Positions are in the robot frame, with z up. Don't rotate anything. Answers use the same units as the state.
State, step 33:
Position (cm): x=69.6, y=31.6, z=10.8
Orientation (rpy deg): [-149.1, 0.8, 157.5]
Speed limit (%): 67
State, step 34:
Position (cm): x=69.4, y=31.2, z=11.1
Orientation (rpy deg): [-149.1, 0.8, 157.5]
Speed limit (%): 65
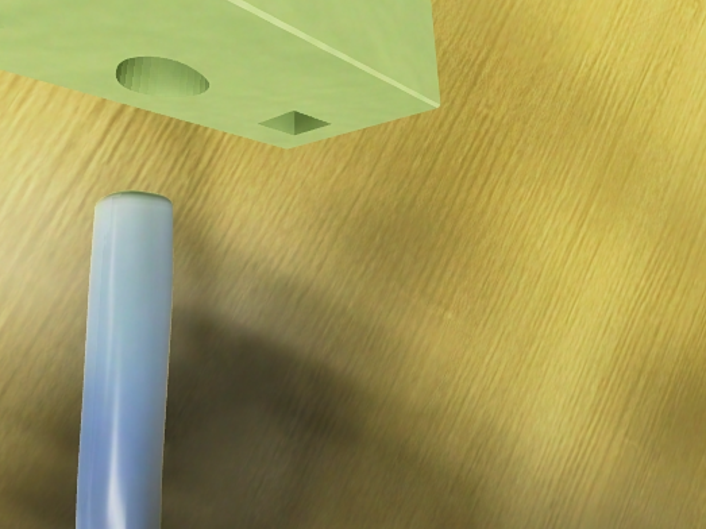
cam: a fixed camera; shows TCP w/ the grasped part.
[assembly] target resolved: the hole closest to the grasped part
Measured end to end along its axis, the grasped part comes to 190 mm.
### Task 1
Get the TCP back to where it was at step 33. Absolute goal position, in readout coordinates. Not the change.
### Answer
x=69.6, y=31.6, z=10.8
